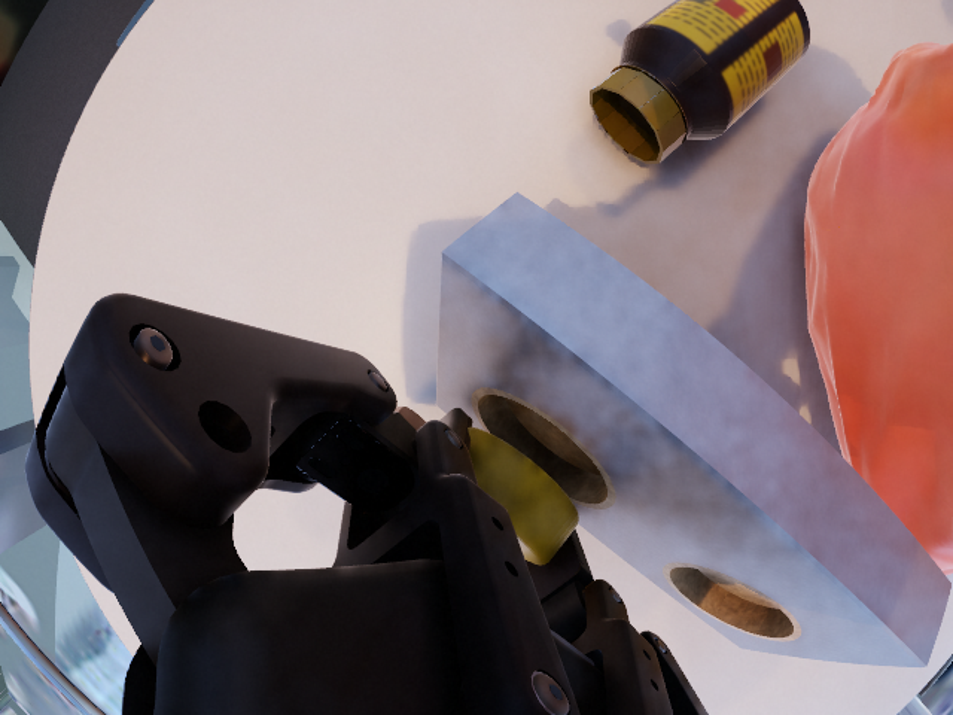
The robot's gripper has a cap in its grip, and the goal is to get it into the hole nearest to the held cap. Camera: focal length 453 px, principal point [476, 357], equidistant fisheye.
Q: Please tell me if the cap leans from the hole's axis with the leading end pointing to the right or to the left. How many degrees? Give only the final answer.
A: 0°
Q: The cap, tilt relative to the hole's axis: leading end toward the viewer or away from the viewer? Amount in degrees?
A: 0°
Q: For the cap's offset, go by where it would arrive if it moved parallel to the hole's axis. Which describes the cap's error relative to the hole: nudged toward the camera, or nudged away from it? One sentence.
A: It's nudged away from the camera.
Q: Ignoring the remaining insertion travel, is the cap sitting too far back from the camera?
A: Yes.
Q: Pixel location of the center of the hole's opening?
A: [539, 452]
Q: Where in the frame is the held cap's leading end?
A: [520, 476]
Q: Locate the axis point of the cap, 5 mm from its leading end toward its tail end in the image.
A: [509, 489]
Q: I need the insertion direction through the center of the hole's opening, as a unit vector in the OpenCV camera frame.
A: [0.65, -0.66, 0.38]
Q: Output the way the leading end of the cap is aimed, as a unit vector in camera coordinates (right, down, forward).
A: [0.65, -0.66, 0.37]
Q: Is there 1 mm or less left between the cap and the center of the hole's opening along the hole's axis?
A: No
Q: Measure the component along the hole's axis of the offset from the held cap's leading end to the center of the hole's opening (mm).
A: 5.8
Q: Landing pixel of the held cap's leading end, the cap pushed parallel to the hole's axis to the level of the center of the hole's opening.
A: [533, 460]
